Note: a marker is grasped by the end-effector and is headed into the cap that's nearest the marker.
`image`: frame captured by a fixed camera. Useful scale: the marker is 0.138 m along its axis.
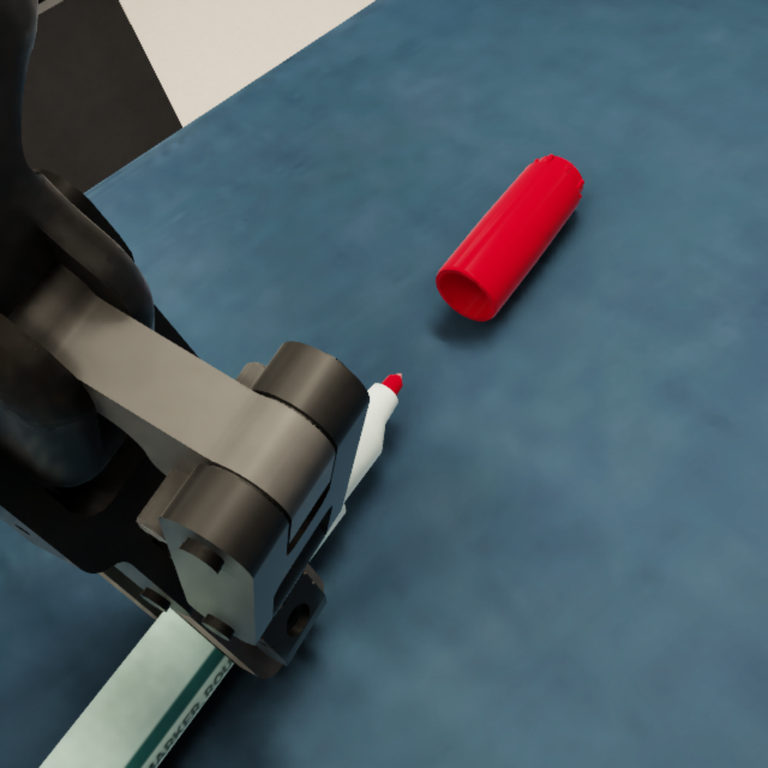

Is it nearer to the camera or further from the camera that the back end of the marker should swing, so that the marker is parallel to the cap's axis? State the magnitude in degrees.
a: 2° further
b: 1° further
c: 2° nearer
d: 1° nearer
a
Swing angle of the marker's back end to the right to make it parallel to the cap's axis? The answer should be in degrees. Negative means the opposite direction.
-1
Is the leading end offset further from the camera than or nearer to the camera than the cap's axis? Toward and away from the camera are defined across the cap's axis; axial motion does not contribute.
nearer
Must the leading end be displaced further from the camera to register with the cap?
yes
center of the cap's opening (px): [464, 295]
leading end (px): [401, 373]
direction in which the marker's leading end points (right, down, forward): [0.55, -0.71, 0.45]
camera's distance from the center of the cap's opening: 26.1 cm
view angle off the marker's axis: 62°
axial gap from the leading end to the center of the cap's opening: 27.3 mm
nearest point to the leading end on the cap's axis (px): [399, 377]
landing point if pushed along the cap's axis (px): [466, 291]
